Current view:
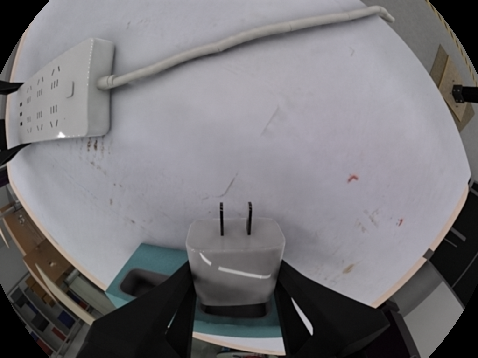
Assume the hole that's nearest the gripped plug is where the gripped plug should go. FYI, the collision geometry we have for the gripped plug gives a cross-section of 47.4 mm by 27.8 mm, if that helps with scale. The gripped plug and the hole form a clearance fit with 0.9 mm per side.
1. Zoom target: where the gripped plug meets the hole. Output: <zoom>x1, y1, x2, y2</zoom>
<zoom>90, 148, 300, 358</zoom>
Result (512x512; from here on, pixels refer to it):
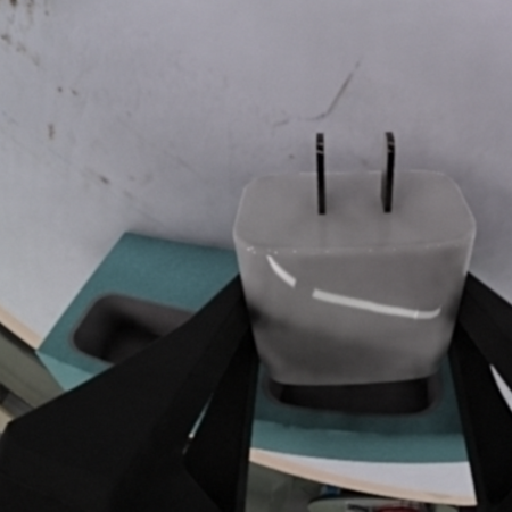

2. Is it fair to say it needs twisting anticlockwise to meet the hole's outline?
No

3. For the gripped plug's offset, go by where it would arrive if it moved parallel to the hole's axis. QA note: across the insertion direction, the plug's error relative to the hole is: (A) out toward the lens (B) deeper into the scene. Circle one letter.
A

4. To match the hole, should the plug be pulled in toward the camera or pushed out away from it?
Pushed out

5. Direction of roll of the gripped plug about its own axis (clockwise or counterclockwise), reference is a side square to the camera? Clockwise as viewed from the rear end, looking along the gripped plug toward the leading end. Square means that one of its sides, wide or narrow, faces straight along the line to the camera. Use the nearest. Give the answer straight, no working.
counterclockwise

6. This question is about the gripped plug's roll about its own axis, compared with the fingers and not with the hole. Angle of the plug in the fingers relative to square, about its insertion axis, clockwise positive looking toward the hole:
-2°

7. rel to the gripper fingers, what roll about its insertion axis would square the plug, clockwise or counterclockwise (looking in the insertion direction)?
clockwise

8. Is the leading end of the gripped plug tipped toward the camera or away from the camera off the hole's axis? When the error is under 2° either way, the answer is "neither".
neither
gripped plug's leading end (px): (352, 345)
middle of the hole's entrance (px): (353, 371)
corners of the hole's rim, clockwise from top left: (282, 327), (433, 336), (437, 414), (262, 401)
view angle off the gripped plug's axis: 36°
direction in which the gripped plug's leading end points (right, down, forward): [-0.02, 0.95, 0.32]
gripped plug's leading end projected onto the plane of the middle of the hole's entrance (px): (353, 378)
